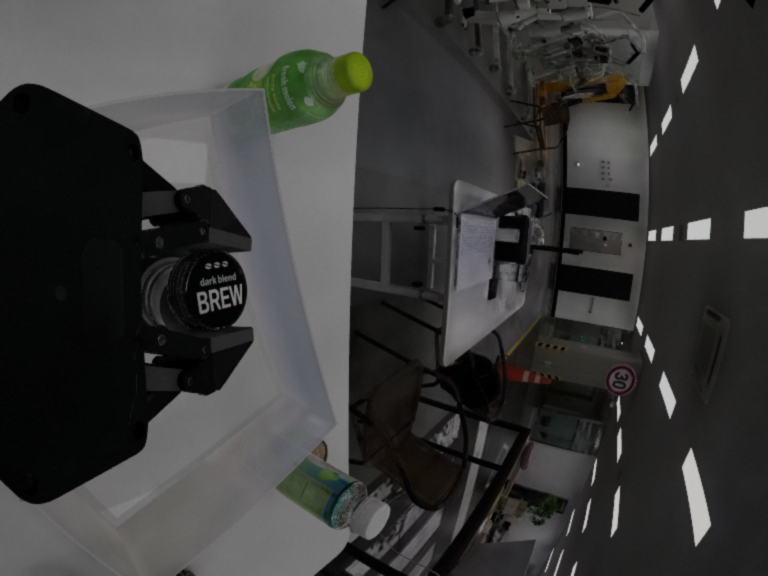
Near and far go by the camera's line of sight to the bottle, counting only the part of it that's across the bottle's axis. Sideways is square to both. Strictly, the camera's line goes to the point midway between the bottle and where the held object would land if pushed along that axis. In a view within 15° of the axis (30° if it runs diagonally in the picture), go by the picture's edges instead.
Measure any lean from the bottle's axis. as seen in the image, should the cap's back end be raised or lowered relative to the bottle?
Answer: it should be lowered.
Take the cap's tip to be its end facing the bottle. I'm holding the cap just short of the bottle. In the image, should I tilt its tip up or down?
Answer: Up
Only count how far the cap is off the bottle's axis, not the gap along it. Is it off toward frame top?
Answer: Yes
